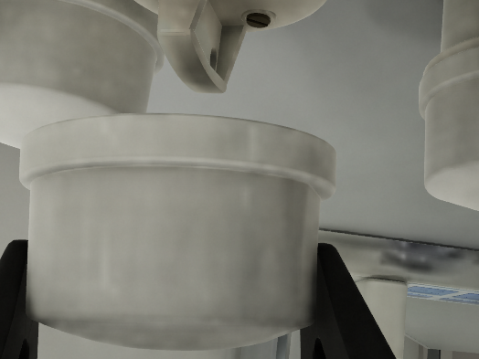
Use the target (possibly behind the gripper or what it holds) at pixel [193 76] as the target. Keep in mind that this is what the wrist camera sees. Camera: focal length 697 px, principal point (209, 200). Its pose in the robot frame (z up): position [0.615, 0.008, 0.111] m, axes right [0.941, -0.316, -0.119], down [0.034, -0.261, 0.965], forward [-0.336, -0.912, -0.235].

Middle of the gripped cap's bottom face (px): (180, 154)
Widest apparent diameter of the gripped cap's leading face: 315 px
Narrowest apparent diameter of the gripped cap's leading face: 70 px
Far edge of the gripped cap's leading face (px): (175, 181)
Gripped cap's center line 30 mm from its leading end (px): (173, 340)
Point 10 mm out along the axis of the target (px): (186, 129)
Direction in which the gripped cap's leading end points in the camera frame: [0.03, -0.99, 0.15]
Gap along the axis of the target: 16.5 mm
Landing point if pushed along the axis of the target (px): (192, 62)
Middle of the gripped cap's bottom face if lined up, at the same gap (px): (181, 164)
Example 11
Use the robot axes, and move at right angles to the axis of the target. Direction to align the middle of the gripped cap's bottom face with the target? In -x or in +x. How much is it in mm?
-x, 1.9 mm
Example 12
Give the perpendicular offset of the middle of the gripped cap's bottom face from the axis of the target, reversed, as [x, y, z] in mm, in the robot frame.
[-1.9, -5.4, 0.0]
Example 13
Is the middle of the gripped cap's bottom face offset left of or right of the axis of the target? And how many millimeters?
Left, 0.4 mm
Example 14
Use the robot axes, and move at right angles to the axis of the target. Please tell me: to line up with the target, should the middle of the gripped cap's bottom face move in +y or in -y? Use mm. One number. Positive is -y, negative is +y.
5.4
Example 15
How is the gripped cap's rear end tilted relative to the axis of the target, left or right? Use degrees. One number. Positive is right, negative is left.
6
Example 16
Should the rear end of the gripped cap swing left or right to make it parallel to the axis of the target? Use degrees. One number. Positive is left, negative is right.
6
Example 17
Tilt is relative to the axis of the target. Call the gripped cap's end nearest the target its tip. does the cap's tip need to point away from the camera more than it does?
yes
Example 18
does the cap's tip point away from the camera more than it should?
no
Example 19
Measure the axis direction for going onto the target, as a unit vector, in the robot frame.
[0.00, 0.00, -1.00]
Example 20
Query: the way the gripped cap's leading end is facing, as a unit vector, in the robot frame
[-0.06, 0.11, -0.99]
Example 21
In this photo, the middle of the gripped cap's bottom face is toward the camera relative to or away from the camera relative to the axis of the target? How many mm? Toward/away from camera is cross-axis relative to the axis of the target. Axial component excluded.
Toward, 5.7 mm
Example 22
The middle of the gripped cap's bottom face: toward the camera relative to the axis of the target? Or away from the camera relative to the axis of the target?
Toward
